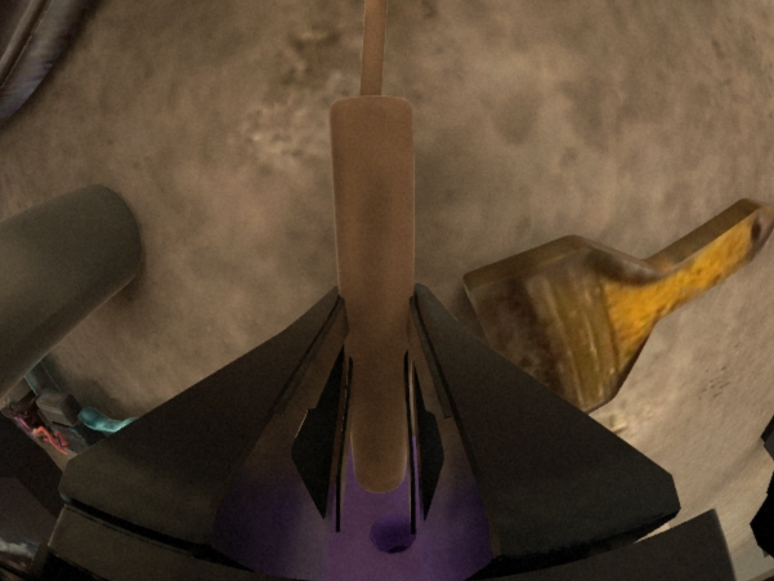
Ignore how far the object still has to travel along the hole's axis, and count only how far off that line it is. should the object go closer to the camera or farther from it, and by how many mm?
closer to the camera, 10.6 mm
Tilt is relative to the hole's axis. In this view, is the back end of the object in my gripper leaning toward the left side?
No
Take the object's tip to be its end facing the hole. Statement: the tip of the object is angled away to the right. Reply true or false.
false
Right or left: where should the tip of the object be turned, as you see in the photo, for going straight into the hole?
right
